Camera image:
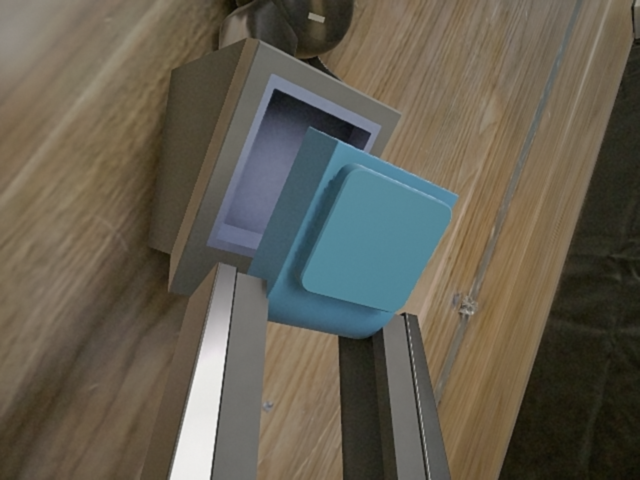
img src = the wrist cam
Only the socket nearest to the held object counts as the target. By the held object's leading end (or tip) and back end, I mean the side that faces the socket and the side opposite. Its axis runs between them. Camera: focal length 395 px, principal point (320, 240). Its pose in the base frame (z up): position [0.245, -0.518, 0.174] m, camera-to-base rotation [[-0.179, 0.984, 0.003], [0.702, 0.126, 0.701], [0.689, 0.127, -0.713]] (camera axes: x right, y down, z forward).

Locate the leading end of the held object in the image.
(324, 238)
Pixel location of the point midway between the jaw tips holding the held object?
(308, 310)
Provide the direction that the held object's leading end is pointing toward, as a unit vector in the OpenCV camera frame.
[-0.32, -0.39, 0.87]
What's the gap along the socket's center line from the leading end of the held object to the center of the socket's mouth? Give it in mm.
31.2 mm
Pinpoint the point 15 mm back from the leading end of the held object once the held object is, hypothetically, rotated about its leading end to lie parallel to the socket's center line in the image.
(344, 268)
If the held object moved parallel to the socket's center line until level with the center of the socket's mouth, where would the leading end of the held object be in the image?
(296, 195)
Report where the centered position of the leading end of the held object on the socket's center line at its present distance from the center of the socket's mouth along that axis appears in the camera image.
(320, 227)
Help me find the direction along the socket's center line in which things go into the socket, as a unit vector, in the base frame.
[-0.39, 0.34, -0.85]
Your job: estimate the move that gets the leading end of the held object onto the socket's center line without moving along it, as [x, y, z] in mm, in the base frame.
[-2.4, -2.3, 0.2]
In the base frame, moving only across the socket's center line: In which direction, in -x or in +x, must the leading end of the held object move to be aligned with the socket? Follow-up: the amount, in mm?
2.4 mm -x
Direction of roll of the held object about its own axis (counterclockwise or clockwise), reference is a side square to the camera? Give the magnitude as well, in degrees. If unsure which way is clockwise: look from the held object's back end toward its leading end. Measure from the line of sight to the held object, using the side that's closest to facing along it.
28 deg counterclockwise
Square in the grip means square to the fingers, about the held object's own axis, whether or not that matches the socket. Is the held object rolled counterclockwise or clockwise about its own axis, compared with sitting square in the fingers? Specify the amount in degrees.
1 deg counterclockwise
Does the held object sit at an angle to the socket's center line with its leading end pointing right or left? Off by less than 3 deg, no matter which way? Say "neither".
neither
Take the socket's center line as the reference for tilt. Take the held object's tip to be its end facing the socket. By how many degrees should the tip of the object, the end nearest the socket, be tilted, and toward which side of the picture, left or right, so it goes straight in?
2° to the right
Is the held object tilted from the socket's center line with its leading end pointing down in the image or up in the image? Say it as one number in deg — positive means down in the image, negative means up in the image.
4
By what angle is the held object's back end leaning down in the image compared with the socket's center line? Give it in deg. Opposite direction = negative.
-4
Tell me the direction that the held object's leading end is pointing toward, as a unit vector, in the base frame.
[-0.32, 0.34, -0.88]
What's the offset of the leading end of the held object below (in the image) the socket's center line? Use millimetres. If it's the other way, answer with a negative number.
3.2
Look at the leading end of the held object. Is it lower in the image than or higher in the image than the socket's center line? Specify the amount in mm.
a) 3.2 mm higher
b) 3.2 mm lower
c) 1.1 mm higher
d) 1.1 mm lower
b
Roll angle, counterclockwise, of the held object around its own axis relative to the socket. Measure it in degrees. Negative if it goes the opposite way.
-1
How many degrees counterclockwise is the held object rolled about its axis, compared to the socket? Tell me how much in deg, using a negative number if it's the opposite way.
-1
